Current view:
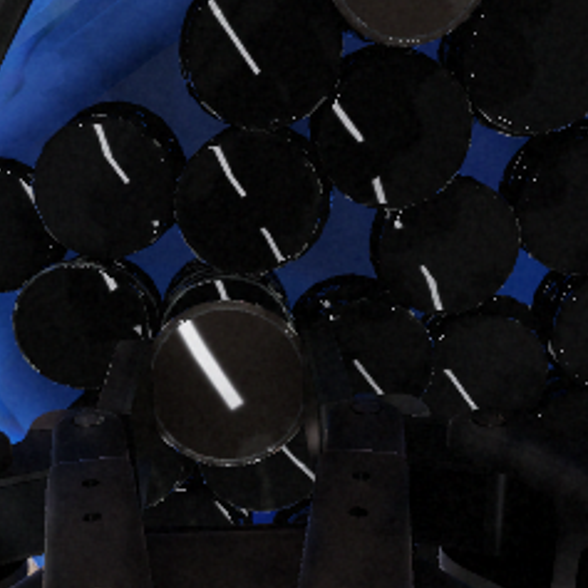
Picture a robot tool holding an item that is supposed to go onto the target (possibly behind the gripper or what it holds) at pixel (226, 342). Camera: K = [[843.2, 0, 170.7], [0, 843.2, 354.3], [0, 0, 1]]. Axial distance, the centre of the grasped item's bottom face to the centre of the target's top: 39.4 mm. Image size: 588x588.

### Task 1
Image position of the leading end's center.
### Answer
(226, 382)
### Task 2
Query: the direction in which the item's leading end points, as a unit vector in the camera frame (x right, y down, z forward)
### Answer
[0.06, -0.20, 0.98]
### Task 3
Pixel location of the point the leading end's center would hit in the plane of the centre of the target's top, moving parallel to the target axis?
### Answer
(224, 322)
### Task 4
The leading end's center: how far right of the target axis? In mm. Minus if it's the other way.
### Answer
0
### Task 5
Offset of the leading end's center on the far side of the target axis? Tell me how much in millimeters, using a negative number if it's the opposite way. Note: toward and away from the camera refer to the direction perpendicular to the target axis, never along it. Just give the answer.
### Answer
-6
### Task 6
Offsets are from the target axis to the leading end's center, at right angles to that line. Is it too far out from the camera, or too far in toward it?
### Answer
Too far in toward the camera, 6 mm.
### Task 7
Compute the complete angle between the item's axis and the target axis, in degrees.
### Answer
10°
